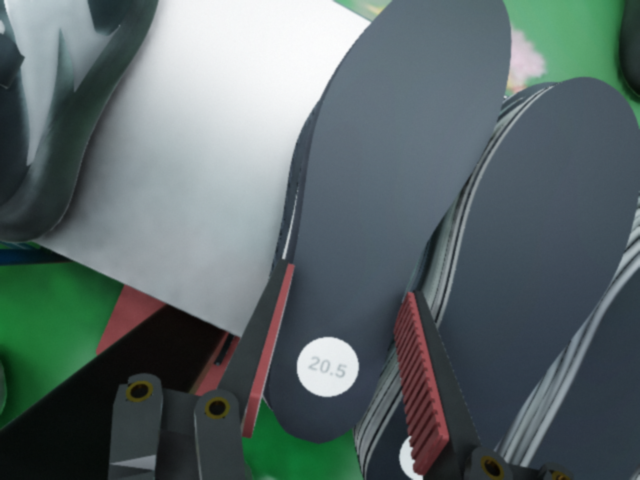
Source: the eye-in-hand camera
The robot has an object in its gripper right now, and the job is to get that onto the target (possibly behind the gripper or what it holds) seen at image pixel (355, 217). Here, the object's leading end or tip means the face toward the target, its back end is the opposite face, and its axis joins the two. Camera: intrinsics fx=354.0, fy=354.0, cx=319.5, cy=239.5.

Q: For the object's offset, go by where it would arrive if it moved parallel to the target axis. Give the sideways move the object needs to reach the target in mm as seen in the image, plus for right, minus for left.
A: -3.8 mm
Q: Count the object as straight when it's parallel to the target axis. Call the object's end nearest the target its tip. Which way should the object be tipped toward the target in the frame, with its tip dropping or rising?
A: rising
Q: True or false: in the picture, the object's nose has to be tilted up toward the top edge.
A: True
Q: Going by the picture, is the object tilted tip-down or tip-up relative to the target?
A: tip-down
